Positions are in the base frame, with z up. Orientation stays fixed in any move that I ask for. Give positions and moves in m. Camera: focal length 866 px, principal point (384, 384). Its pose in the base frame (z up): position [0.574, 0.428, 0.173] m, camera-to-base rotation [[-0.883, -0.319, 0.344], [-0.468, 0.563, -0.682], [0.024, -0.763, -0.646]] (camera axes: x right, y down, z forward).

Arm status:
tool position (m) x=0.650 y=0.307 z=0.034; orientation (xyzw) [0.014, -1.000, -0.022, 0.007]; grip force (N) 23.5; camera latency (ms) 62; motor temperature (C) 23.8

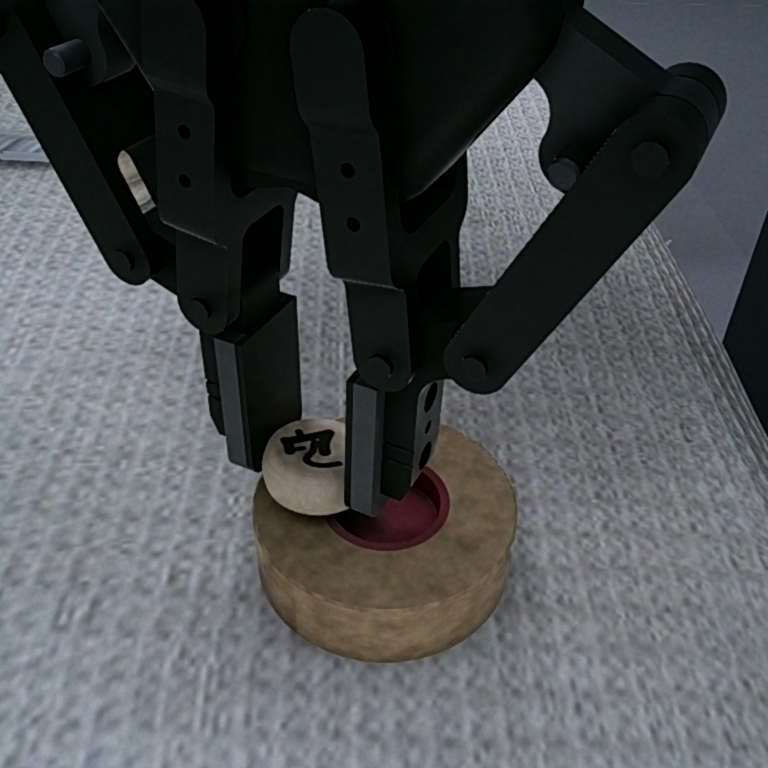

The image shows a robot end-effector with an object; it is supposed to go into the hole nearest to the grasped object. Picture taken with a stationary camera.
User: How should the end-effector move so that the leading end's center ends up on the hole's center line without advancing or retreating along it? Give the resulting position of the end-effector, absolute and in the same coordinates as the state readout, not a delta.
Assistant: x=0.636 y=0.300 z=0.034

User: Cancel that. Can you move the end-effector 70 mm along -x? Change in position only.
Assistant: x=-0.070 y=0.000 z=0.000
